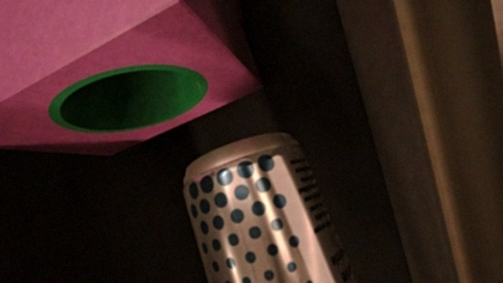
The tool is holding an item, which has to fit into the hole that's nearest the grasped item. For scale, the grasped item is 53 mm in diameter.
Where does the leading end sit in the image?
(238, 152)

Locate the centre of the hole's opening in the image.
(136, 104)

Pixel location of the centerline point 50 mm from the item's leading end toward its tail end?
(279, 272)

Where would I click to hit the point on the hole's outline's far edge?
(150, 123)

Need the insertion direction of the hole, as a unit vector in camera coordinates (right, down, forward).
[-0.32, -0.93, 0.19]

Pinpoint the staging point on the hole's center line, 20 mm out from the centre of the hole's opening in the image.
(148, 148)

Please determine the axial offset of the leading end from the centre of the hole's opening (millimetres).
33 mm

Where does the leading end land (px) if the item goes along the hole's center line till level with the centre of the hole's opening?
(215, 83)

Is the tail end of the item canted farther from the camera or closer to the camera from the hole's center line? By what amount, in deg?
Closer, 1°

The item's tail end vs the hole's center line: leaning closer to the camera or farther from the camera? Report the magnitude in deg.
Closer, 1°
